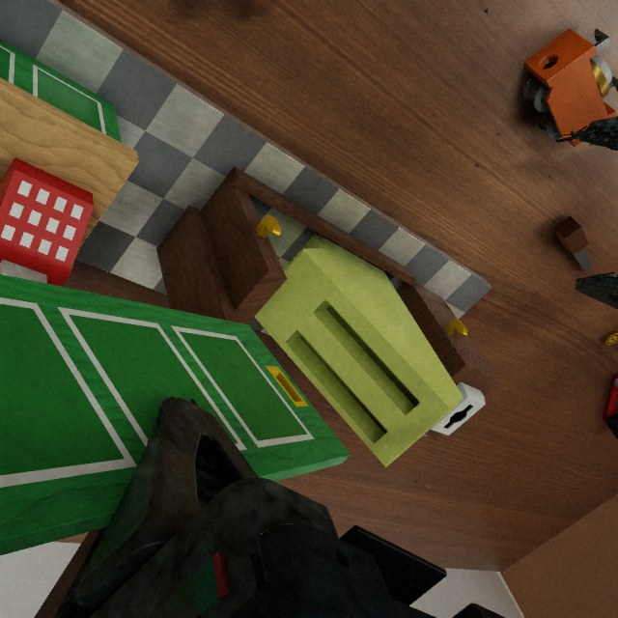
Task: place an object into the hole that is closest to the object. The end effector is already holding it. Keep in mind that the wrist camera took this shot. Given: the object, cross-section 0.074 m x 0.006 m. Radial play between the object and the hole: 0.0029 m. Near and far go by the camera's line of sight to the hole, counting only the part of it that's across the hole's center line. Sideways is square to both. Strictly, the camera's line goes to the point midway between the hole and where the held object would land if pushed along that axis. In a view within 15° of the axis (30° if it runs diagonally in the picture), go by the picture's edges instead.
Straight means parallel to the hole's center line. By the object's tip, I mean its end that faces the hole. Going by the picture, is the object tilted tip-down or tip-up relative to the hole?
tip-down

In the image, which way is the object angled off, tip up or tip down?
Tip down

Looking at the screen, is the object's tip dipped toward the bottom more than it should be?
Yes

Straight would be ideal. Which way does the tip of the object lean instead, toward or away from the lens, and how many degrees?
Away from the lens, 6.1°

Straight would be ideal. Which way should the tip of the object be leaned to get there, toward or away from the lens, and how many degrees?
Toward the lens, 6.1°

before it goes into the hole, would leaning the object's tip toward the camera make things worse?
no

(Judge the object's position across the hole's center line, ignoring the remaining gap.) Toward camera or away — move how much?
2.3 mm away from the camera.

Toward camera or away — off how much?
2.3 mm toward the camera.
